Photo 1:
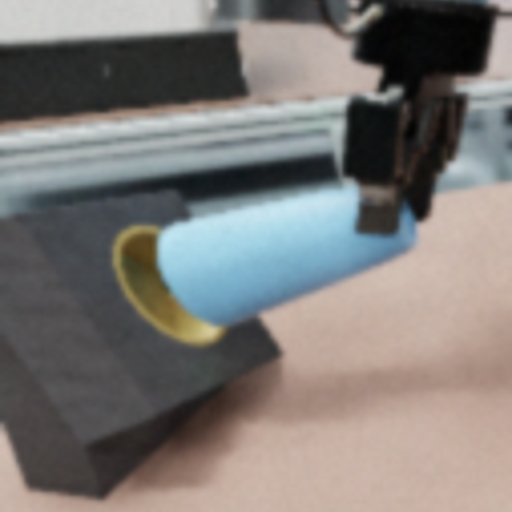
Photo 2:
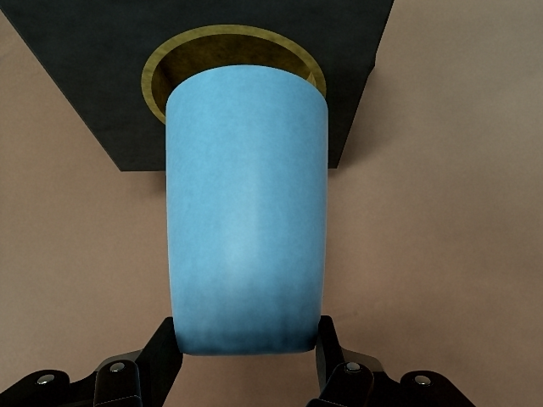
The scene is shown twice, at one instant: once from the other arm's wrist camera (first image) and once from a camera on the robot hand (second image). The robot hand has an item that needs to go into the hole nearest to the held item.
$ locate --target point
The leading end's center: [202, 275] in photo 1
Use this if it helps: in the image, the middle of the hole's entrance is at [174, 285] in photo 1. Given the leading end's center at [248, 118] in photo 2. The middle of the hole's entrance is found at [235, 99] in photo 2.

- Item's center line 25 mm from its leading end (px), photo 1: [250, 261]
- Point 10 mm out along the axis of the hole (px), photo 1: [194, 278]
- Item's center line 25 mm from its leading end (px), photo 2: [248, 163]
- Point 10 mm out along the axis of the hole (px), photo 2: [235, 115]
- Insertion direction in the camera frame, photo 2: [-0.02, -0.92, 0.40]
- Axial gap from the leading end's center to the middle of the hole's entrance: 11.5 mm
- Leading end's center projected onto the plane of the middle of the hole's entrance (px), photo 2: [248, 99]
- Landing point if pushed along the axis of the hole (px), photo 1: [180, 283]
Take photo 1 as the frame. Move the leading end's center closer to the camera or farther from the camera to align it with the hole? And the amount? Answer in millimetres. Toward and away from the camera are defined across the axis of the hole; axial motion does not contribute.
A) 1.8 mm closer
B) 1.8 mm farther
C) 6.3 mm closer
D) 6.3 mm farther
C
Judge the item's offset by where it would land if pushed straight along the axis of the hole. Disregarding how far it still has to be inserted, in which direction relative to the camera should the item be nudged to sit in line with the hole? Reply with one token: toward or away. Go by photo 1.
toward
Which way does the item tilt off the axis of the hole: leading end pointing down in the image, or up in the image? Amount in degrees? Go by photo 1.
4° up
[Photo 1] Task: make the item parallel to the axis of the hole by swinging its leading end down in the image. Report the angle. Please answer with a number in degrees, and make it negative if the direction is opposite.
4
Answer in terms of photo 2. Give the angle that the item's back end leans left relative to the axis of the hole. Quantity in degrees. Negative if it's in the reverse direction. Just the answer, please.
0
